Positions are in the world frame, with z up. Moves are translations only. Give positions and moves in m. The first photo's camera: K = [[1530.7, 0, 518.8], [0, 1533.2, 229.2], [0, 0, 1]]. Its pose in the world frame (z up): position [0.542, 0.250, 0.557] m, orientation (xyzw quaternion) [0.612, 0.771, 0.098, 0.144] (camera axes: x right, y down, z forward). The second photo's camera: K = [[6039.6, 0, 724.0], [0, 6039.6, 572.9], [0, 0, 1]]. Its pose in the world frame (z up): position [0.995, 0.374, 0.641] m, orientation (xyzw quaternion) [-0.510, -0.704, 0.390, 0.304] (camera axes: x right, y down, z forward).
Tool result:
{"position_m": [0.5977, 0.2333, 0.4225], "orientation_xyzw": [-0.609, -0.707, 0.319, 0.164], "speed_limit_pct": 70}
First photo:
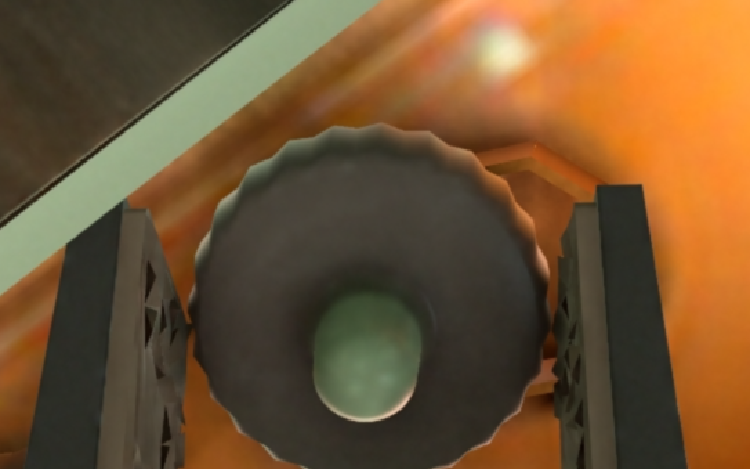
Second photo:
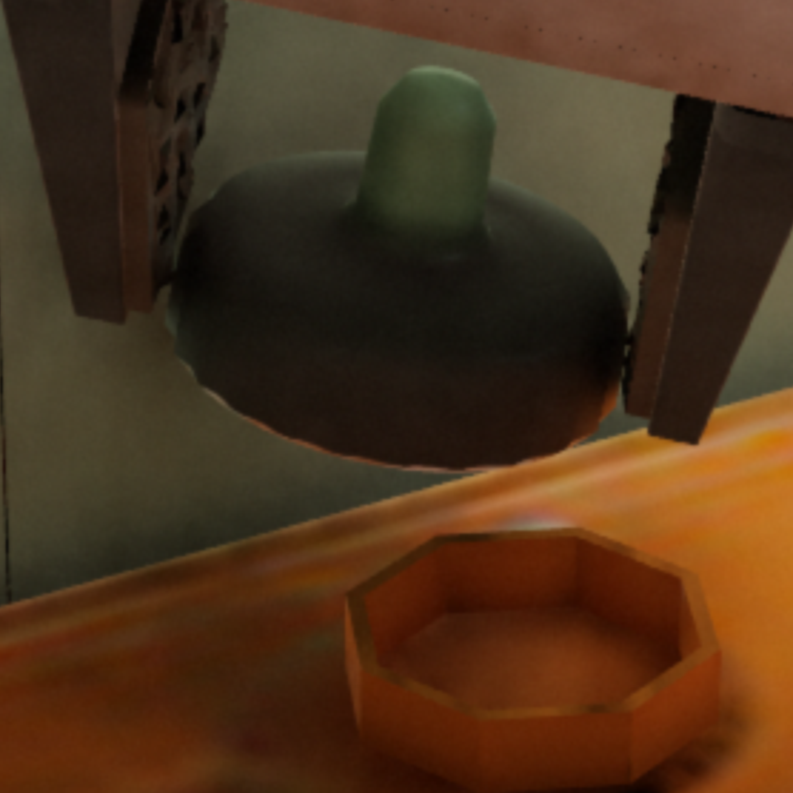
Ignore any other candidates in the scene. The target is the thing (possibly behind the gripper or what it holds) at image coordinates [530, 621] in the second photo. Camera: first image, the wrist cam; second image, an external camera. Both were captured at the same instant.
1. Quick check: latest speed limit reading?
70%
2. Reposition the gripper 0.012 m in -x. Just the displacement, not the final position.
[-0.0120, 0.0000, 0.0000]
